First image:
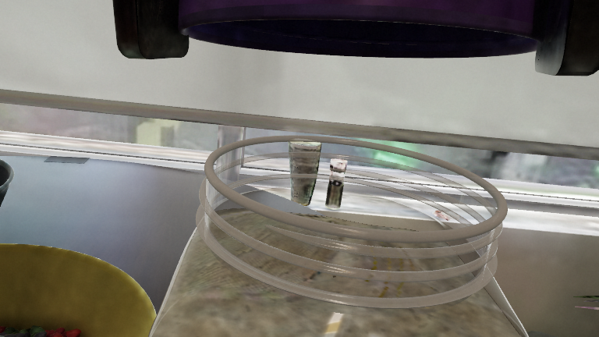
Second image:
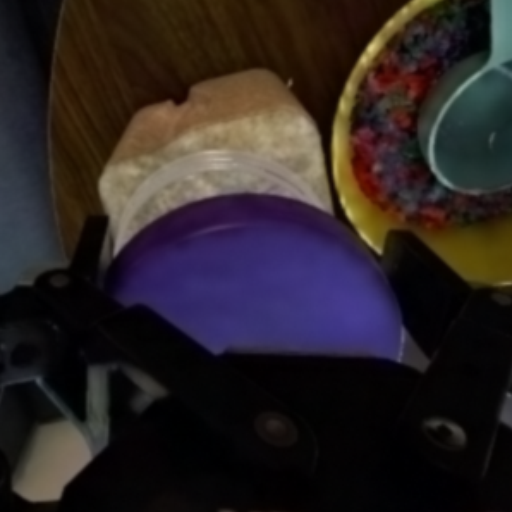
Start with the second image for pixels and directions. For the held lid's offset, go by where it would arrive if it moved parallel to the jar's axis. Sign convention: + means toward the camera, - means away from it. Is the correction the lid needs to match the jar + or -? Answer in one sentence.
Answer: The correction is -.
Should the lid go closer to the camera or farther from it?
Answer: Farther
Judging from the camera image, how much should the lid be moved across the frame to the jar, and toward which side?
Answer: 3.8 mm toward the left
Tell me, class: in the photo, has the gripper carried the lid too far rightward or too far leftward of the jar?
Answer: It has carried it too far rightward.
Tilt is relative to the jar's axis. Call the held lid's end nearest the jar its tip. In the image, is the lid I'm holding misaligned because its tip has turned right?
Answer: No
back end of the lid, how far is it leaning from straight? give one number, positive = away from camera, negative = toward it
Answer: +5.0°
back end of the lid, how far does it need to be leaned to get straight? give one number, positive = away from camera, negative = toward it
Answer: -5.0°
